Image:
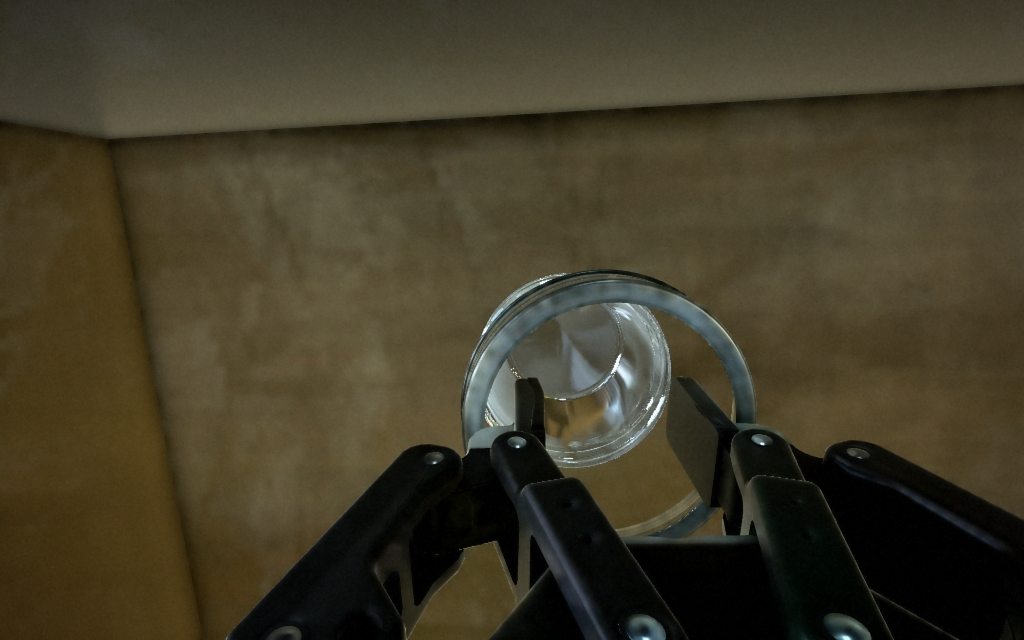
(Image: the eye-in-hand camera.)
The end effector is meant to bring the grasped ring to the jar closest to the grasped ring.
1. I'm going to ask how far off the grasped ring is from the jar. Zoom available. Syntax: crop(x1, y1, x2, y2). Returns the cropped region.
crop(390, 100, 930, 640)
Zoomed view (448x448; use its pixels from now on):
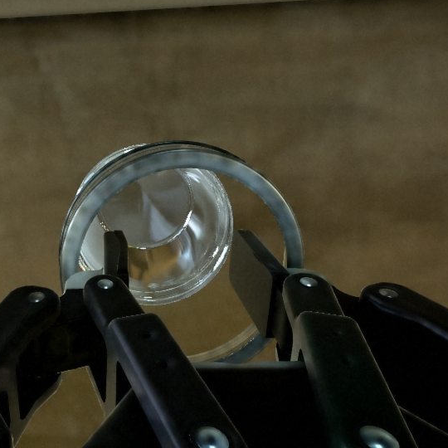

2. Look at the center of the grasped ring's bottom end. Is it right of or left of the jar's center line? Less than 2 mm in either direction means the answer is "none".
Right

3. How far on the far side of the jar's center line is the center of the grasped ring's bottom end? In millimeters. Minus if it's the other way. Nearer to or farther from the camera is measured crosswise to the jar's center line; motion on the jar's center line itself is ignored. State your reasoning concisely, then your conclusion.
Leading end at [174, 255], jar at [152, 231]
Gap along the axis ≈ 56.9 mm
Pushed straight on, it lands at [159, 214]
Its miss has a component of 13.7 px towards the camera
Scale that way ≈ 1.88 px/mm
Offset = 13.7 / 1.88 = 7.3 mm
Answer: -7.3

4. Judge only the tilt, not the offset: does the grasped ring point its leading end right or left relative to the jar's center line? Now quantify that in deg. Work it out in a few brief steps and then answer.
Leading end at [174, 255]
10 mm back along its center line: [179, 264]
If it were straight, that would be at [177, 265]
The difference has a component of 1.5 px right
At about 2.79 px/mm, that's 1.5 / 2.79 = 0.5 mm
Its tail end leans asin(0.5 / 10) = 3° that way, so its leading end points left
Answer: Left, 3°

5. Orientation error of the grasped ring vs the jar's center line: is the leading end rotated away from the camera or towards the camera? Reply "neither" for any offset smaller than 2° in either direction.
neither

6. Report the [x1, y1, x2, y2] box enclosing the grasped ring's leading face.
[59, 141, 288, 359]

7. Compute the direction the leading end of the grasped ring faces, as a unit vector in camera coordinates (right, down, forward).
[-0.02, -0.18, 0.98]
